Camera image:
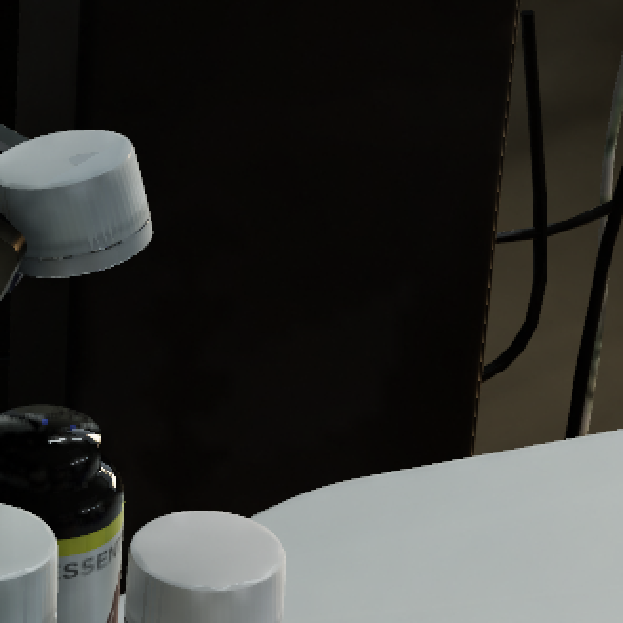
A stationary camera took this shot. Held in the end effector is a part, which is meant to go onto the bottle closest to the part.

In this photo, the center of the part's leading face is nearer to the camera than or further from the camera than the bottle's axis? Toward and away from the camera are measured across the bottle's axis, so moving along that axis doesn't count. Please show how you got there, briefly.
Leading end at [79, 246], bottle at [44, 432]
Gap along the axis ≈ 26.1 mm
Pushed straight on, it lands at [72, 404]
Its miss has a component of 29.0 px further from the camera
Scale that way ≈ 3.44 px/mm
Offset = 29.0 / 3.44 = 8.4 mm
Final answer: further
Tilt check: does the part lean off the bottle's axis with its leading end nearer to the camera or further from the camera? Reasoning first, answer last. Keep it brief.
Leading end at [79, 246]
10 mm back along its center line: [64, 182]
If it were straight, that would be at [81, 183]
The difference has a component of 2.2 px further from the camera
At about 3.16 px/mm, that's 2.2 / 3.16 = 0.7 mm
Its back end leans asin(0.7 / 10) = 4° that way, so its leading end points nearer to the camera
Final answer: nearer
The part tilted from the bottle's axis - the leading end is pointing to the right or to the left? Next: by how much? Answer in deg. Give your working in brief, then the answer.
Leading end at [79, 246]
10 mm back along its center line: [64, 182]
If it were straight, that would be at [81, 183]
The difference has a component of 16.6 px to the left
At about 7.13 px/mm, that's 16.6 / 7.13 = 2.3 mm
Its back end leans asin(2.3 / 10) = 13° that way, so its leading end points to the right
Final answer: right, 13°
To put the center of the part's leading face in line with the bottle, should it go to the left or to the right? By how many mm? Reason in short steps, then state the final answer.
Leading end at [79, 246], bottle at [44, 432]
Gap along the axis ≈ 26.1 mm
Pushed straight on, it lands at [72, 404]
Its miss has a component of 27.0 px to the right
Scale that way ≈ 6.95 px/mm
Offset = 27.0 / 6.95 = 3.9 mm
Final answer: left, 3.9 mm
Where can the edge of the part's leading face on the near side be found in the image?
[76, 276]
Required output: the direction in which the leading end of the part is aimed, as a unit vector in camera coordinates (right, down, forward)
[0.13, 0.87, 0.47]
